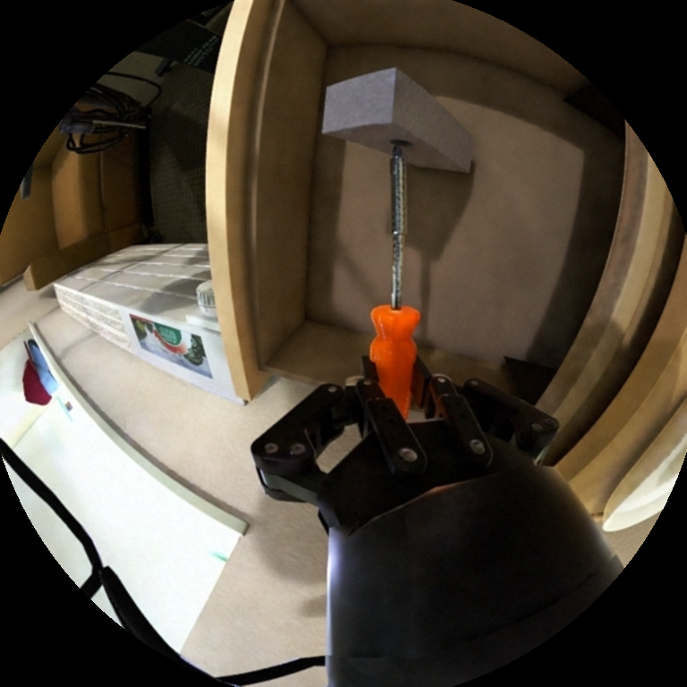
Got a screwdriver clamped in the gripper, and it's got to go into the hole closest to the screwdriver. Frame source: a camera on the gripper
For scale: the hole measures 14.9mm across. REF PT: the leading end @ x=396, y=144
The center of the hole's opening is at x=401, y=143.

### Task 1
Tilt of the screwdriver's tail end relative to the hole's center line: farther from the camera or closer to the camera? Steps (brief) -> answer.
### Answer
If it were straight, the screwdriver would be seen about 76° from end-on
It's seen about 66° from end-on
Its tail end leans 76 - 66 = 10° closer to the camera, so its leading end points farther from the camera
Answer: closer
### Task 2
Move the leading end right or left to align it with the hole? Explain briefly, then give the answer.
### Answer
Leading end at x=396, y=144, hole at x=401, y=143
Gap along the axis ≈ 0.3 mm
Pushed straight in, it lands at x=396, y=143
Its miss has a component of 5.0 px left
Scale that way ≈ 1.71 px/mm
Offset = 5.0 / 1.71 = 2.9 mm
Answer: right
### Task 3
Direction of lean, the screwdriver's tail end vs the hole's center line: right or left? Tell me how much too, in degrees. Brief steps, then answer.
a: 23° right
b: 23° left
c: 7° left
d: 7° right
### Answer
Leading end at x=396, y=144
50 mm back along its center line: x=398, y=220
If it were straight, that would be at x=388, y=220
The difference has a component of 10.1 px right
At about 1.67 px/mm, that's 10.1 / 1.67 = 6.0 mm
Its tail end leans asin(6.0 / 50) = 7° that way, so its leading end points left
Answer: d
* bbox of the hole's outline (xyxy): [389, 139, 414, 146]
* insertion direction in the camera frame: [0.08, -0.84, -0.54]
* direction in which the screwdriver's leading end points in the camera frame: [-0.01, -0.93, -0.37]
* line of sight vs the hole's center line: 75°
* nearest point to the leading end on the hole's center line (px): x=401, y=143
